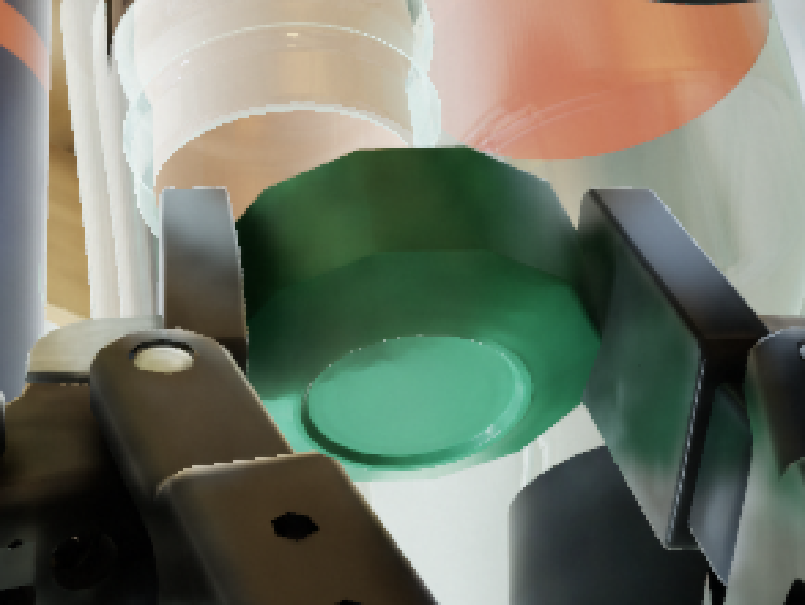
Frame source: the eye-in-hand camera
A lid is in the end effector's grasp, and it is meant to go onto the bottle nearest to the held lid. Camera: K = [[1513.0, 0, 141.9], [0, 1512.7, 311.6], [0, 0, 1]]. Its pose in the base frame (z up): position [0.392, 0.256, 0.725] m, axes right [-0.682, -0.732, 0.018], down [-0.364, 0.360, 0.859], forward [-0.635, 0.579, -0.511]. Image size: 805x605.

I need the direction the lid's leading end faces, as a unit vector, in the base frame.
[-0.12, 0.11, -0.99]
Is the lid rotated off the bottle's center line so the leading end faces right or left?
left
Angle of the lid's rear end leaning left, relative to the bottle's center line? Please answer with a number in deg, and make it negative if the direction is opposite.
-2
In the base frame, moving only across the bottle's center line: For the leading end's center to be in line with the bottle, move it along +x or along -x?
+x
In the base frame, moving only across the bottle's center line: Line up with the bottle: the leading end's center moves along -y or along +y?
+y
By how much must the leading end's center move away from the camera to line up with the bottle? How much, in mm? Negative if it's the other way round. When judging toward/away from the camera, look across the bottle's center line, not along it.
0.1
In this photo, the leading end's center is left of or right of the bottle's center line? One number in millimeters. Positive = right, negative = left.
10.8
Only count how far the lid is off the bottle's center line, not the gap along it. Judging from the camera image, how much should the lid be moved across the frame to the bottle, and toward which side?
10.8 mm toward the left
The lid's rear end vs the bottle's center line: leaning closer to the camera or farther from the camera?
closer
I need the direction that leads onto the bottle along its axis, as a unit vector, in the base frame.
[0.00, 0.00, -1.00]
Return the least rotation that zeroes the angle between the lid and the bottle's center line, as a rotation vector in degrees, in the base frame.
[-6, -7, 0]
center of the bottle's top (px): [286, 195]
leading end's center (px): [390, 277]
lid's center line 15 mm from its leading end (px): [408, 385]
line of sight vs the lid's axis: 50°
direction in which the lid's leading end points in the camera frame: [-0.02, -0.77, 0.64]
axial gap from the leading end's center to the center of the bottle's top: 12.5 mm
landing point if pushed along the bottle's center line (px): [379, 184]
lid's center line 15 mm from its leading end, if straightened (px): [405, 397]
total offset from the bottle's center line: 10.8 mm
